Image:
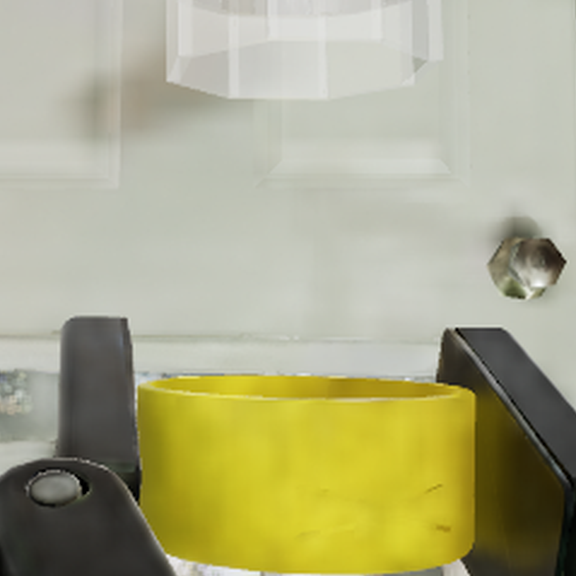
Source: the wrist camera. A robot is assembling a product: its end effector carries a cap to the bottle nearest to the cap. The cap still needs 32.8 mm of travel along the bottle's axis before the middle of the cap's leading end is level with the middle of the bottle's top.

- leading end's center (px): (303, 386)
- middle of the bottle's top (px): (300, 72)
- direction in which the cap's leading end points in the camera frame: [0.01, -1.00, 0.05]
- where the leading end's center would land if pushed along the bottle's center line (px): (301, 76)
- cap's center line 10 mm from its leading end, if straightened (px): (303, 485)

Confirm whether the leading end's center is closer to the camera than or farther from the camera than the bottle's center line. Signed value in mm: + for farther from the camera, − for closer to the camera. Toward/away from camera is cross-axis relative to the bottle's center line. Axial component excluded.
1.6

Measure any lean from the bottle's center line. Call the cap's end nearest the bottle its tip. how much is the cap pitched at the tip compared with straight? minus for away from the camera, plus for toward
+6°
